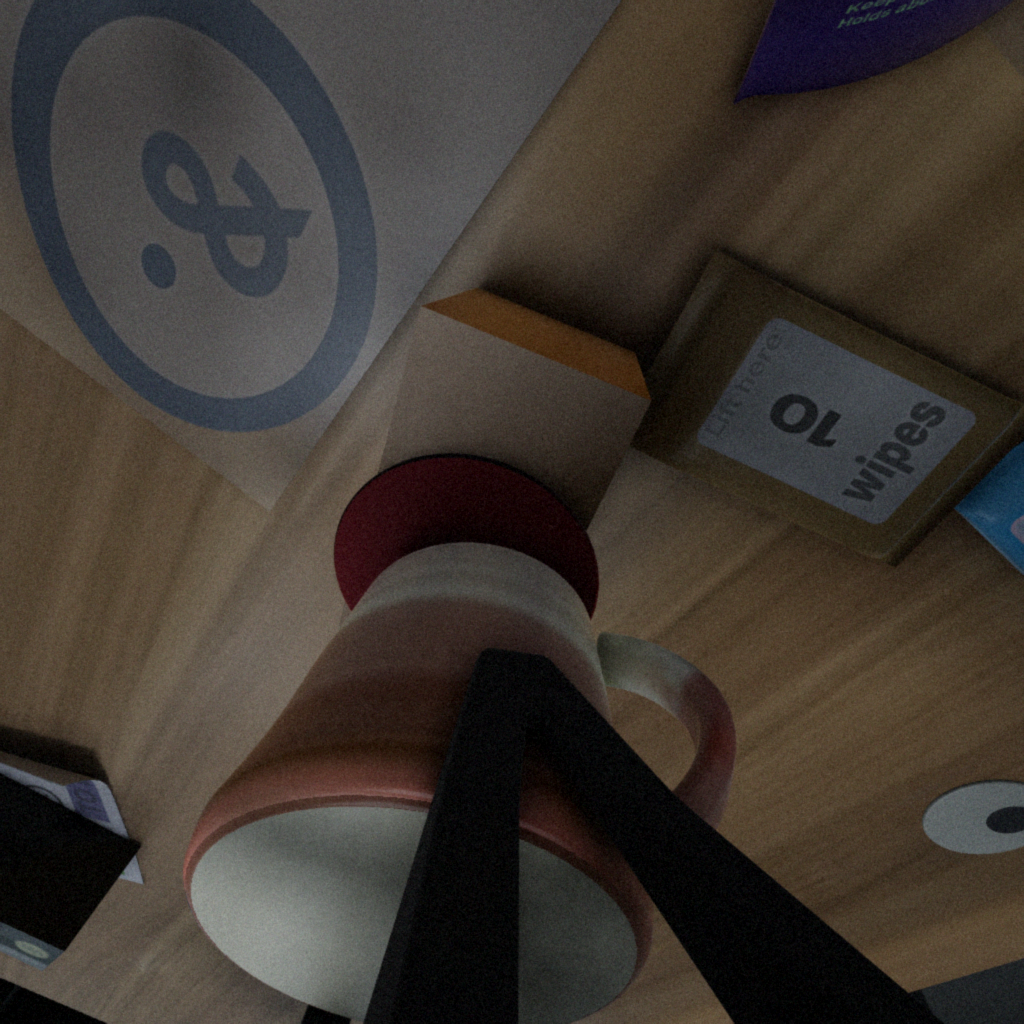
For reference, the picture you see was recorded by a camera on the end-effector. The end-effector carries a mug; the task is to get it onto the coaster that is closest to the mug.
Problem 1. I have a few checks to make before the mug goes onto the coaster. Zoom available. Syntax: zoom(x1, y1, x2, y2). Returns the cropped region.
zoom(160, 290, 720, 850)
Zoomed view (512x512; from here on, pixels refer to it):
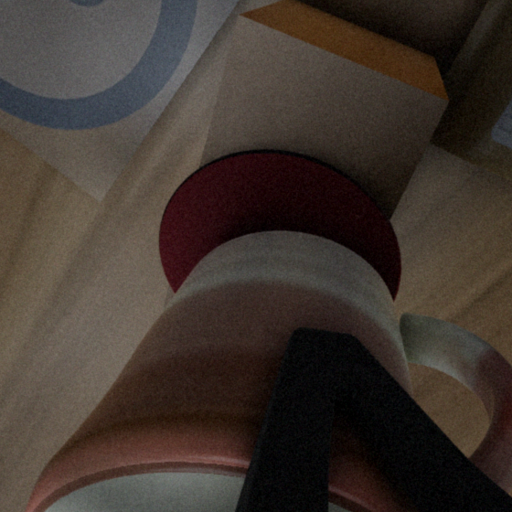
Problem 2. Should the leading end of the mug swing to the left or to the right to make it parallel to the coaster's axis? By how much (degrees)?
Right, 3°
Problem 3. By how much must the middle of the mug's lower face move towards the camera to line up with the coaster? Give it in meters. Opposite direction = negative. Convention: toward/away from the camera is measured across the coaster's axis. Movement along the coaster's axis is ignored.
0.0094
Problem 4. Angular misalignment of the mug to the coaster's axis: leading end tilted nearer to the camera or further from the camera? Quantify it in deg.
0°
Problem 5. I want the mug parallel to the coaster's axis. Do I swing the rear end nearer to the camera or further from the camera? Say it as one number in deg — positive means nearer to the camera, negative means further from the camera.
0
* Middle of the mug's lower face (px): x=289, y=318
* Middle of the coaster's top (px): x=276, y=267
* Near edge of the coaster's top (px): x=310, y=158
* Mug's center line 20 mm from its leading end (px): x=279, y=361
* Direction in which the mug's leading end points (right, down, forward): [0.08, -0.47, 0.88]
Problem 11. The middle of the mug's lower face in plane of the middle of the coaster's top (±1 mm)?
No
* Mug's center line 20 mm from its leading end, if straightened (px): x=276, y=360
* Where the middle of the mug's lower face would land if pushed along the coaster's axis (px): x=295, y=294
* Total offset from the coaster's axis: 0.0138 m
